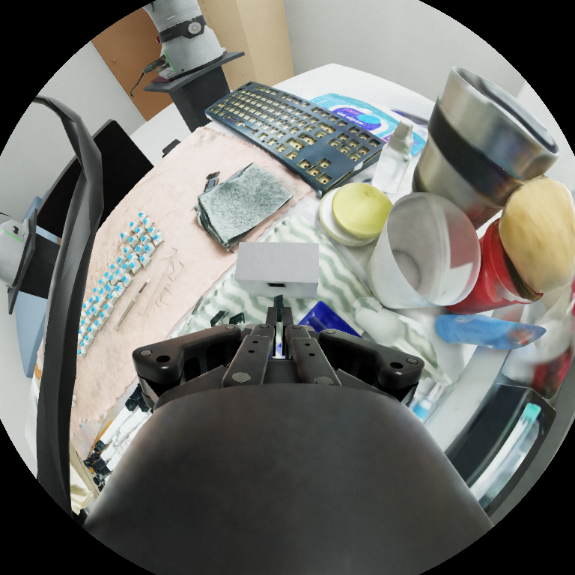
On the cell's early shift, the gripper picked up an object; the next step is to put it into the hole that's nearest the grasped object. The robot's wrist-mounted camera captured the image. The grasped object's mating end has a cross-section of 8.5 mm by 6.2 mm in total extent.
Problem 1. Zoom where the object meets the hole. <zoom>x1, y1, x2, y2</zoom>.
<zoom>230, 250, 330, 350</zoom>
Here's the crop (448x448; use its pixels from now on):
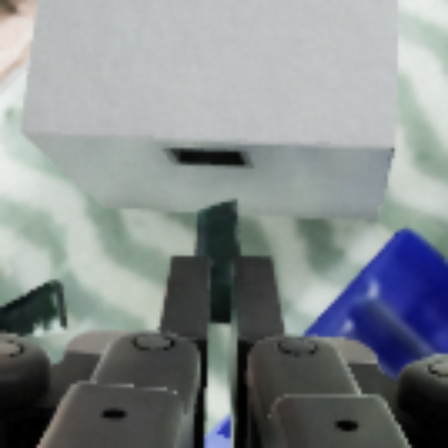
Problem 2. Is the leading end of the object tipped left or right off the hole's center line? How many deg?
1° right
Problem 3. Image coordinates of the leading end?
(225,205)
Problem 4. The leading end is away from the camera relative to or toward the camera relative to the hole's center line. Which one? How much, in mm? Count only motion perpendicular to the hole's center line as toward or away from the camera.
Can't tell exactly from this view: somewhere between 9.0 mm toward and 1.0 mm away. I'd look again from closer, or from another side.
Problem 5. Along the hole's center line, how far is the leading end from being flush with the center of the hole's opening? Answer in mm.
8.4 mm
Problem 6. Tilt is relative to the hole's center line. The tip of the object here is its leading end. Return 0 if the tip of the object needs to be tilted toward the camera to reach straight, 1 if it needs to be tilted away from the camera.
0
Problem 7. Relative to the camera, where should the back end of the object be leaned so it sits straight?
Away from the camera
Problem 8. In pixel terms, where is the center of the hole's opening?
(208,157)
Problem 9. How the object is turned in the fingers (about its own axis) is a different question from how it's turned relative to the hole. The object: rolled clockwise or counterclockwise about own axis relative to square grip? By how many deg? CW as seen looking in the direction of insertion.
Can't tell exactly from this view: somewhere between 22° clockwise and 11° counterclockwise. A closer look or another angle would help.
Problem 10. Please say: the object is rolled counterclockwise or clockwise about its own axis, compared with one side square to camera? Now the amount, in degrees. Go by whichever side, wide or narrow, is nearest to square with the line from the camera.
Unclear from this view: probably between 6° clockwise and 26° counterclockwise. I'd look again from closer, or from another side.
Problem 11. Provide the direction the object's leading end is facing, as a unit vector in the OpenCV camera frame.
[0.06, -0.89, 0.46]
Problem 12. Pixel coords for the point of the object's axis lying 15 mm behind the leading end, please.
(219,286)
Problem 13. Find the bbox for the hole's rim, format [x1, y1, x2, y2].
[169, 148, 246, 166]
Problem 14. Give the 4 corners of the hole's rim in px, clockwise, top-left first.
(169,148), (240,151), (246,166), (178,163)
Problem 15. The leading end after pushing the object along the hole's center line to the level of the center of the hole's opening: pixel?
(228,158)
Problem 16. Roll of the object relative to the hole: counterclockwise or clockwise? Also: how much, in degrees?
Unclear from this view: somewhere between 19° clockwise and 14° counterclockwise. I'd look again from closer, or from another side.
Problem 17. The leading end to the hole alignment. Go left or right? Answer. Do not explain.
left
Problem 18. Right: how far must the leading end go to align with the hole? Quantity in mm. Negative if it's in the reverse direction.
-3.6
